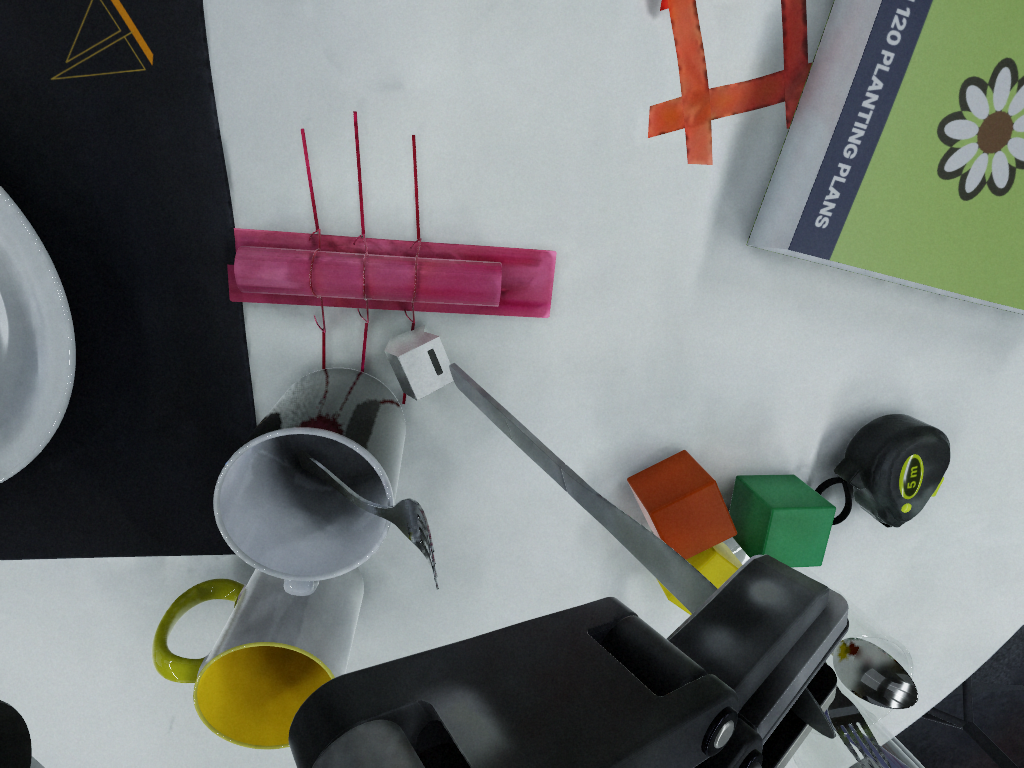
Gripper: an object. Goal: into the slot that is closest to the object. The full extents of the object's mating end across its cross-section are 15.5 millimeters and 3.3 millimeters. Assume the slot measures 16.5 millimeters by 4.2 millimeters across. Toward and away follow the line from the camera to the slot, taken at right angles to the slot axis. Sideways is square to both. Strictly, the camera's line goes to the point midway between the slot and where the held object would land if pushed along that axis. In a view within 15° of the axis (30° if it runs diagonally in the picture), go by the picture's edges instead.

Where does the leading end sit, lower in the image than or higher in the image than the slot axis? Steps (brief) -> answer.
Leading end at (454, 373), slot at (435, 362)
Gap along the axis ≈ 30.8 mm
Pushed straight in, it lands at (432, 364)
Its miss has a component of 3.3 px toward the bottom of the picture
Scale that way ≈ 1.71 px/mm
Offset = 3.3 / 1.71 = 1.9 mm
=> lower
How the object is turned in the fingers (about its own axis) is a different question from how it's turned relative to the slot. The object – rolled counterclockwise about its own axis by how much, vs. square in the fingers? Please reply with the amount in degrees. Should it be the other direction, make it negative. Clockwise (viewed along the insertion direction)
4
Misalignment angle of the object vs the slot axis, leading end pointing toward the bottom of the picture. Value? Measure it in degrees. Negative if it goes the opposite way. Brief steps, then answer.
Leading end at (454, 373)
50 mm back along its center line: (492, 409)
If it were straight, that would be at (499, 392)
The difference has a component of 17.5 px toward the bottom of the picture
At about 2.2 px/mm, that's 17.5 / 2.2 = 8.0 mm
Its rear end leans asin(8.0 / 50) = 9° that way, so its leading end points toward the top of the picture
=> -9
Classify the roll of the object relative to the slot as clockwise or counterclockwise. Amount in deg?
clockwise, 1°
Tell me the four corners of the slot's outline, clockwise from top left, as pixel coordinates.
(426, 351), (433, 348), (443, 372), (437, 376)
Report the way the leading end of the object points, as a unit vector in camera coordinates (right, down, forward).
[-0.44, -0.34, 0.83]
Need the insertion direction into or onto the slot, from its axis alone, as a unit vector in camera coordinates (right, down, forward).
[-0.50, -0.19, 0.84]
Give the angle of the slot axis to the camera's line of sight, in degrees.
24°
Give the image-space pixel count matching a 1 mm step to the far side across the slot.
1.6
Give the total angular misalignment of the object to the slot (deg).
9°
